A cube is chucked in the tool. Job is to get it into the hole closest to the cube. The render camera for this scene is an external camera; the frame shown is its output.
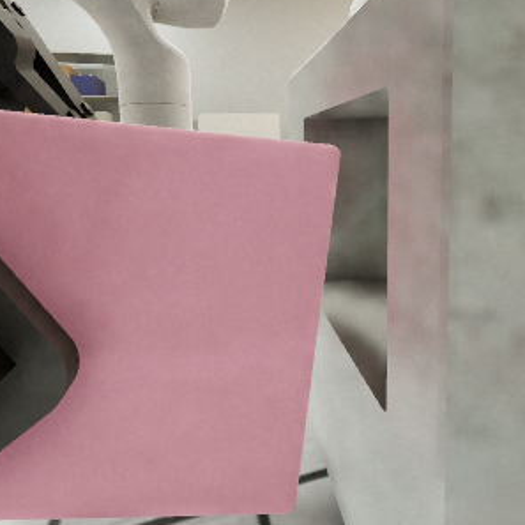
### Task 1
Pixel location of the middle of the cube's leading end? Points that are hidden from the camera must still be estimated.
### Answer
[288, 272]
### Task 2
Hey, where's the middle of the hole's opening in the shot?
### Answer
[332, 220]
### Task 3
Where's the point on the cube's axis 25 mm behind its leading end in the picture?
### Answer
[164, 261]
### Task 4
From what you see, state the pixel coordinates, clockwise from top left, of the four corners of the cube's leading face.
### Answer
[283, 154], [345, 146], [297, 522], [261, 330]
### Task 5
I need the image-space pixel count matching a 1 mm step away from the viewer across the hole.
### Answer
1.4
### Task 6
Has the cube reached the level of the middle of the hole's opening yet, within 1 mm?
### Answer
No
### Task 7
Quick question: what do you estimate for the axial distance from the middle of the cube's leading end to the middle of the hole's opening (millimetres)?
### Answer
12 mm
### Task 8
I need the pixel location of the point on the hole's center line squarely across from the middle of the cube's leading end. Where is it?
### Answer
[280, 223]
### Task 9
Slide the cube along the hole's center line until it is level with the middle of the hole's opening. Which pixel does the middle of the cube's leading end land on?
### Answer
[345, 268]
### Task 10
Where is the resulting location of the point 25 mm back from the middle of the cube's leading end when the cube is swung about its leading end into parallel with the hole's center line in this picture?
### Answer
[163, 282]
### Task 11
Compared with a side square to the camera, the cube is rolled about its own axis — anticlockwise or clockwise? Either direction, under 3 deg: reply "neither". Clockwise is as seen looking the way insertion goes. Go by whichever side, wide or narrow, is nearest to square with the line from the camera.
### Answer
Clockwise
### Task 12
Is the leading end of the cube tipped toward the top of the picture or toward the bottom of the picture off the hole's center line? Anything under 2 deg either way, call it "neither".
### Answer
Down
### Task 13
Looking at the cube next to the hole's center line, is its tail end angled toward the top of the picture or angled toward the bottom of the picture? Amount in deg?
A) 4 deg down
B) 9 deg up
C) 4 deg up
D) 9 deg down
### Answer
B
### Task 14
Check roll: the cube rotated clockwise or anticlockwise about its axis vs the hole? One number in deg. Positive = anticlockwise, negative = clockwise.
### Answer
+2
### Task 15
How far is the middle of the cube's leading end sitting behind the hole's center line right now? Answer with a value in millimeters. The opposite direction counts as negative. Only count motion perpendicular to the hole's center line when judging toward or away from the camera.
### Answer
-5
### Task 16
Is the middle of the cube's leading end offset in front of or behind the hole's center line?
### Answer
In front
